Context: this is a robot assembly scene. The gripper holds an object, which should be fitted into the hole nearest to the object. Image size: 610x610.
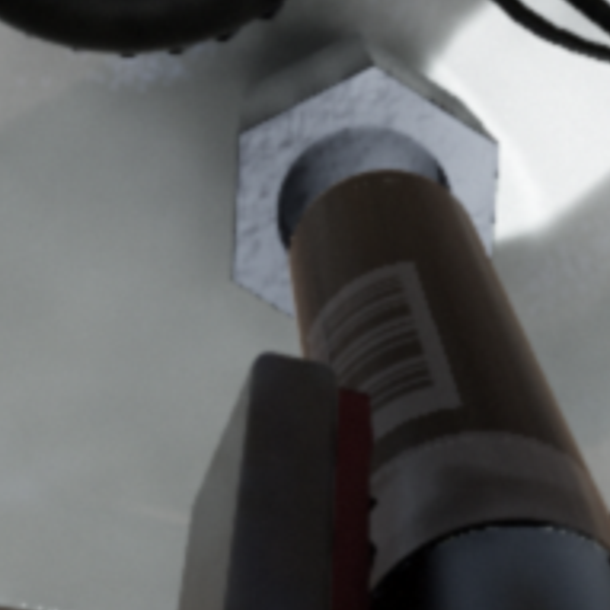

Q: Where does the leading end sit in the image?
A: [382, 254]
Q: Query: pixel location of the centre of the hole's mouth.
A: [365, 213]
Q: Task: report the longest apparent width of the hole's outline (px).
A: 178
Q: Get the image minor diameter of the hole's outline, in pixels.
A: 173
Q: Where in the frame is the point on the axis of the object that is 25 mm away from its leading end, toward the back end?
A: [419, 378]
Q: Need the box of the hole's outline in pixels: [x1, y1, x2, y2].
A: [276, 125, 454, 299]
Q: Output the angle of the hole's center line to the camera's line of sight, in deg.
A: 12
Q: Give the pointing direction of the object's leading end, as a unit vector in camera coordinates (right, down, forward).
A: [-0.10, -0.33, 0.94]
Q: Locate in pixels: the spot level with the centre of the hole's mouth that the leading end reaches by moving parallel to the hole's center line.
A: [361, 181]
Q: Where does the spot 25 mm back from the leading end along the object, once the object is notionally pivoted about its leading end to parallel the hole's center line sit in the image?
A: [404, 327]
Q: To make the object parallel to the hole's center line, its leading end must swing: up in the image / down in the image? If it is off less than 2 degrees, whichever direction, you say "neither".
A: down
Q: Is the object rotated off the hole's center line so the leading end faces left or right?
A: left
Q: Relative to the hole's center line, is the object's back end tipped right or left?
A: right
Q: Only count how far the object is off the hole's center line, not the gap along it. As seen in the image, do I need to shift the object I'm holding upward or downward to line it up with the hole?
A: downward
